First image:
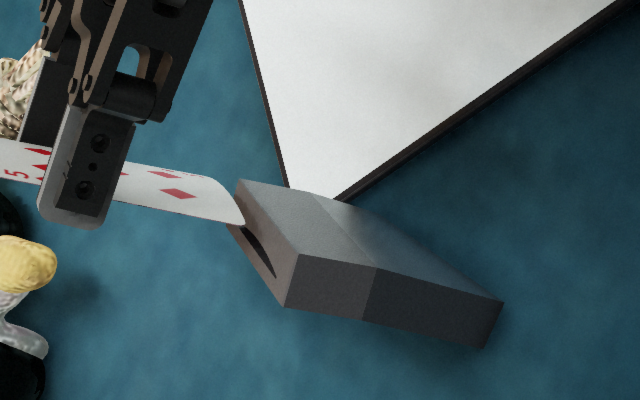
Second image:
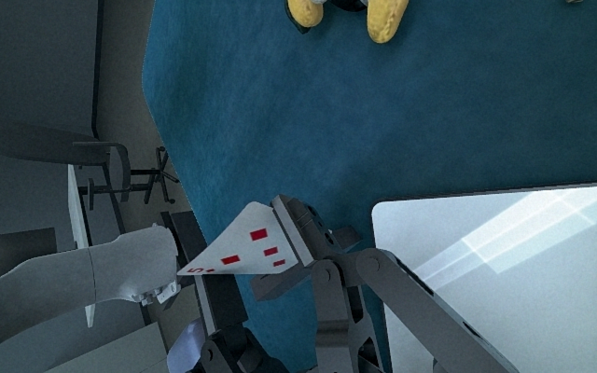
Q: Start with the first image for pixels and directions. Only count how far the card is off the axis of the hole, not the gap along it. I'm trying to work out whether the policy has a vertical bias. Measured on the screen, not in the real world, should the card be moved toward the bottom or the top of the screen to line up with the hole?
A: Bottom
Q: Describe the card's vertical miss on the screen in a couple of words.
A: Too far up
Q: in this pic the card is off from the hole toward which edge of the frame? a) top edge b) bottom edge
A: a
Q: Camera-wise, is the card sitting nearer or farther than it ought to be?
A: farther
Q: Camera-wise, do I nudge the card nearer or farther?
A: nearer
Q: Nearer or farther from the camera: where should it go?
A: nearer
